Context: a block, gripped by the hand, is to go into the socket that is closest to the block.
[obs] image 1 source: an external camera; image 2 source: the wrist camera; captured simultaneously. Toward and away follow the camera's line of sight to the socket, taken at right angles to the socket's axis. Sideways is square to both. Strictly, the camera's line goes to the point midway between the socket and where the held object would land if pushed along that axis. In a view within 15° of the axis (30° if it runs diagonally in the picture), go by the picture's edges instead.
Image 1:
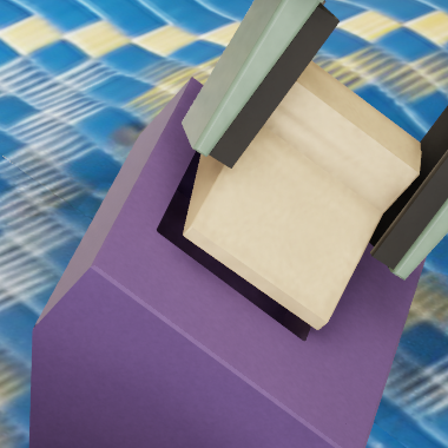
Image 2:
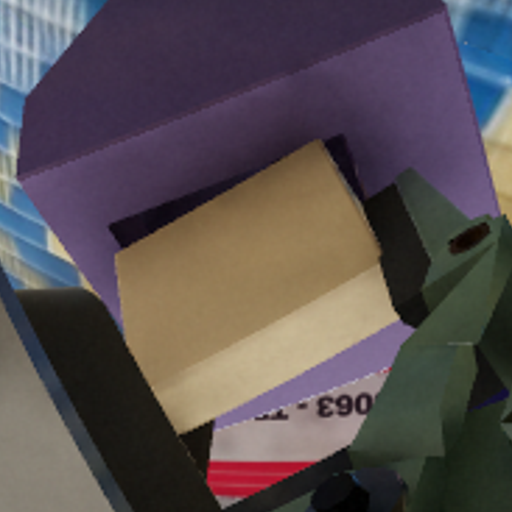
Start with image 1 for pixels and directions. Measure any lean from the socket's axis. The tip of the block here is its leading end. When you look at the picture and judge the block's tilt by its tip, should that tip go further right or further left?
The tip should go further right.
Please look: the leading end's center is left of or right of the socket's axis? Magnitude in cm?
right, 0.04 cm
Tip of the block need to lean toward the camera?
No
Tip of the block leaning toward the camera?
Yes
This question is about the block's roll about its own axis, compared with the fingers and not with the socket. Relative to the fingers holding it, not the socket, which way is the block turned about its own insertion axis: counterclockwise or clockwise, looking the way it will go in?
Clockwise
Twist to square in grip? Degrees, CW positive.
-3.8°
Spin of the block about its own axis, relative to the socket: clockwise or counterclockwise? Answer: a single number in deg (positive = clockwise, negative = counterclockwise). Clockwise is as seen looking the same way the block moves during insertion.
-7.9
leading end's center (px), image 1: (261, 228)
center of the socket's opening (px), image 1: (254, 233)
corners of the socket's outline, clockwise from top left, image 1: (206, 130), (345, 236), (305, 342), (155, 230)
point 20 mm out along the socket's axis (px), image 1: (295, 191)
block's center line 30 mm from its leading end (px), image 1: (330, 166)
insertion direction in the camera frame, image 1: [-0.58, 0.59, 0.56]
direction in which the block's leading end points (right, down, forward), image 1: [-0.64, 0.58, 0.50]
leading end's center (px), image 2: (270, 271)
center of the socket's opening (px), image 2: (266, 263)
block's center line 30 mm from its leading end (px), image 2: (307, 369)
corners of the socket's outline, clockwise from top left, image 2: (106, 224), (343, 132), (404, 290), (203, 367)
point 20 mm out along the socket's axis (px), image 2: (284, 329)
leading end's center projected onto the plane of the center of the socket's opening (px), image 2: (268, 262)
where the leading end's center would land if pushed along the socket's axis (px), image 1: (255, 234)
